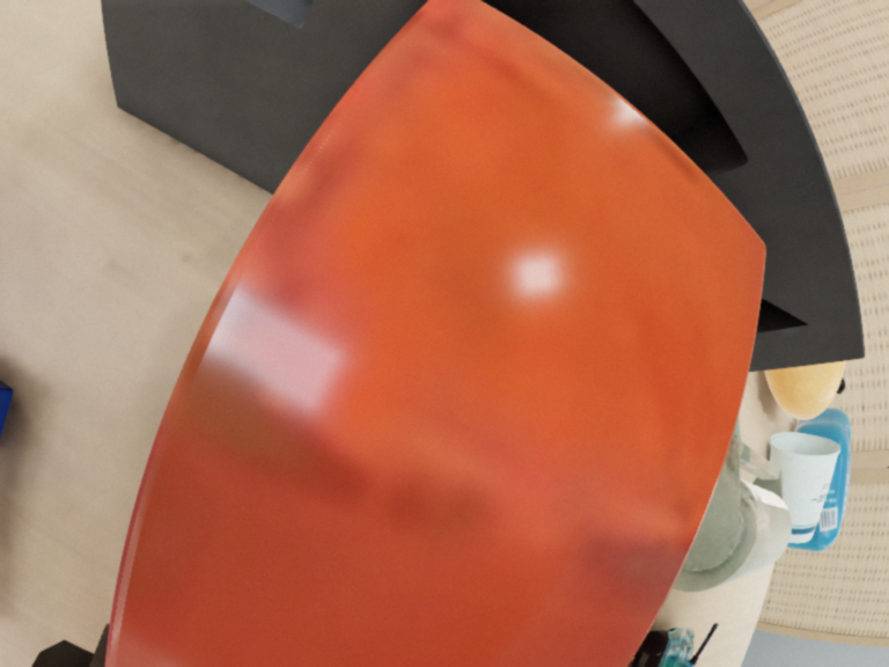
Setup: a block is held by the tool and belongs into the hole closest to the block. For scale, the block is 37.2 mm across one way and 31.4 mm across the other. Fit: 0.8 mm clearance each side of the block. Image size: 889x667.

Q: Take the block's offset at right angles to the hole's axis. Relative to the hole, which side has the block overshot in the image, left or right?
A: Left
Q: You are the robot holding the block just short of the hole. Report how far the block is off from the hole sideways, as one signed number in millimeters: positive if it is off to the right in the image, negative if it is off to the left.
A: -0.7 mm
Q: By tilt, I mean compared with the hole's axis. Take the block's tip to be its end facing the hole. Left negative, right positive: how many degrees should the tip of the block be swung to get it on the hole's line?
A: -6°
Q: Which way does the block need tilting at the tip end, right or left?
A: Left
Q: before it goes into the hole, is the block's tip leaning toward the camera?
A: yes
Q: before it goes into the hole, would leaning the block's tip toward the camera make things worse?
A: yes
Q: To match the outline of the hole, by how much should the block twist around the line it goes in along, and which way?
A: Clockwise, 11°.
